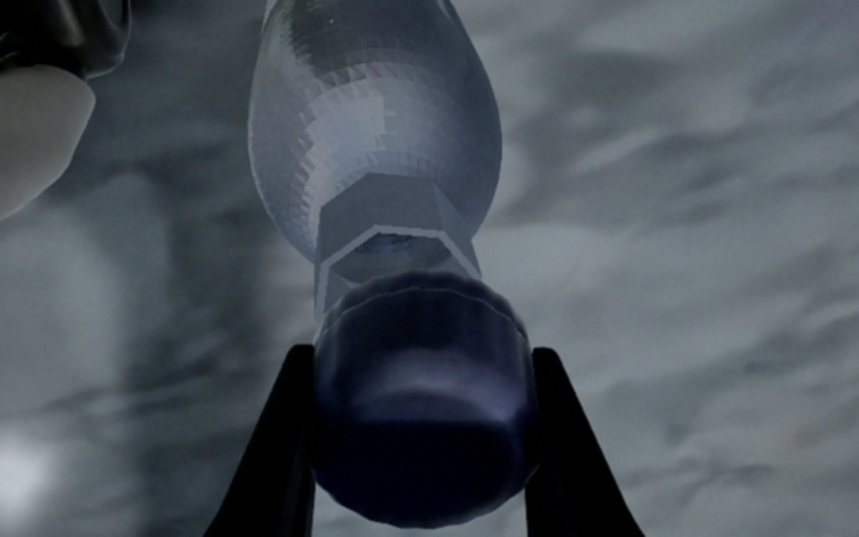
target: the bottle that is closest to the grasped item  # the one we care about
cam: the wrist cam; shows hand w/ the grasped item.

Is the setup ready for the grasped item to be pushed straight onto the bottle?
No. Swing the grasped item's rear end 5° right and 5° towards the camera, pivoting on its leading end. Move the grasped item 2.6 mm left and 2.1 mm towards the camera. Then guide it straight on.
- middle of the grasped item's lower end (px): [421, 348]
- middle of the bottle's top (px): [398, 298]
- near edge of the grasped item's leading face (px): [408, 264]
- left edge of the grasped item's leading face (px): [318, 358]
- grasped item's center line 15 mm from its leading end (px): [423, 414]
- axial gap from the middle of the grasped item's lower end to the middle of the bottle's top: 12.5 mm
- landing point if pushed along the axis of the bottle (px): [414, 306]
